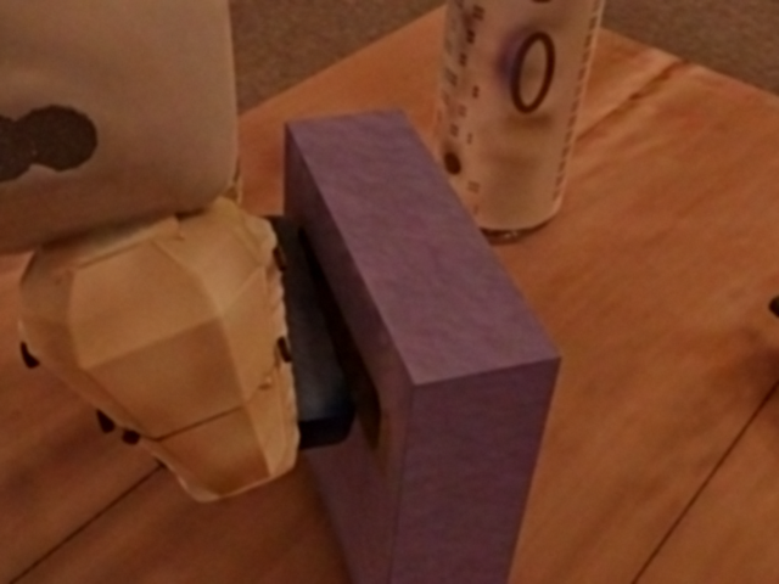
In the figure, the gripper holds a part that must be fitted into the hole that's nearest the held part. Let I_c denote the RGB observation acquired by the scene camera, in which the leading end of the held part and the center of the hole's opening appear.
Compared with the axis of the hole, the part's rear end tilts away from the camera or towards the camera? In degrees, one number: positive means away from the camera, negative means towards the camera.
-3

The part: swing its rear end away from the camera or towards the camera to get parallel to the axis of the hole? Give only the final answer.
away

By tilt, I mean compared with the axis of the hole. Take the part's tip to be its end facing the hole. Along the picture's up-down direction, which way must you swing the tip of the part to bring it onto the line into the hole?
Upward

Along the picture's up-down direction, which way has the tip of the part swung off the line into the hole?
Downward

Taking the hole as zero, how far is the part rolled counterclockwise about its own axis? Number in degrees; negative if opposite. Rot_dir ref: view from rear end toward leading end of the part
-11
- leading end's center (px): (320, 321)
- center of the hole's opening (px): (334, 331)
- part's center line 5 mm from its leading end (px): (305, 323)
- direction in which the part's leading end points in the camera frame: [0.93, -0.10, 0.34]
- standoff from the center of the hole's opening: 3 mm
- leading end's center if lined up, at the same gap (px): (324, 333)
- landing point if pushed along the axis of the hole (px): (331, 320)
